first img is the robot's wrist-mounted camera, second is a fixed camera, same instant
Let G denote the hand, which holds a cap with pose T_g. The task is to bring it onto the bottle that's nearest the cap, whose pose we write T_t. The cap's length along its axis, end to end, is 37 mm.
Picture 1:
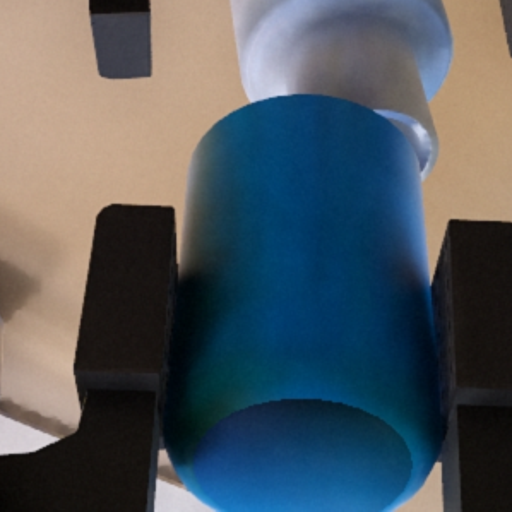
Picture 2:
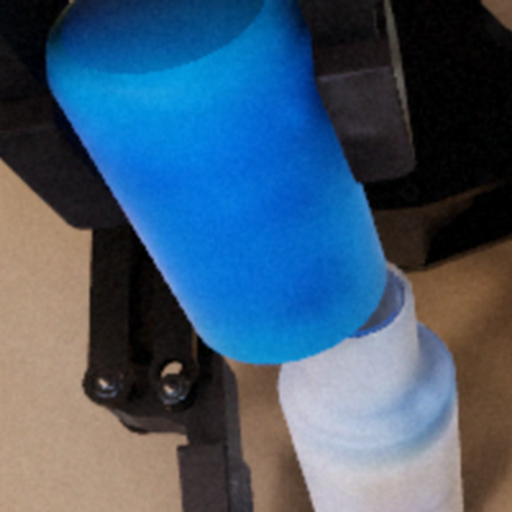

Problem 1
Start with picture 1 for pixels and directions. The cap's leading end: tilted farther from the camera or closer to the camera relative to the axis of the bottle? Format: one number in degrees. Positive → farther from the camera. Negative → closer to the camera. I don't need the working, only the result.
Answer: 2

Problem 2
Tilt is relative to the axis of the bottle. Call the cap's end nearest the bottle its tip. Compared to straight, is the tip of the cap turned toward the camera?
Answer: No

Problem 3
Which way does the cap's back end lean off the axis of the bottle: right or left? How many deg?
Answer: 7° left

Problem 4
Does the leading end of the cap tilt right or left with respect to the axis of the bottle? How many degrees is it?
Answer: 7° right

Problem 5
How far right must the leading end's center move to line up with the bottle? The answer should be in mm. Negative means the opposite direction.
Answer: 7.8

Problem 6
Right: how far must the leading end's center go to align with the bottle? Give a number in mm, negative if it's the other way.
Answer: 7.8
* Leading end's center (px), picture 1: [304, 183]
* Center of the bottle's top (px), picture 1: [369, 156]
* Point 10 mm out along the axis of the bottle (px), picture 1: [384, 219]
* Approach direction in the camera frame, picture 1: [-0.11, -0.65, 0.75]
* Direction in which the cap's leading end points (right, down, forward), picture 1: [0.02, -0.65, 0.76]
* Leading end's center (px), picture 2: [288, 285]
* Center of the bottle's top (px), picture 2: [353, 297]
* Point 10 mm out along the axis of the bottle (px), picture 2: [342, 241]
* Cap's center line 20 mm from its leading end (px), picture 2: [231, 159]
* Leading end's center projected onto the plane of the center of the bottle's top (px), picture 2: [293, 304]
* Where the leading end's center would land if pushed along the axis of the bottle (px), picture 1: [300, 162]

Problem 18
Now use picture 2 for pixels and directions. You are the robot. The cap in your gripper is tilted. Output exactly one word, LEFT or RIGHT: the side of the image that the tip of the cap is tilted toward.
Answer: RIGHT

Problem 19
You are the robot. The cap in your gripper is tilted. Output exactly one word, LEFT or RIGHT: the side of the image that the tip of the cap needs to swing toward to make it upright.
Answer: LEFT
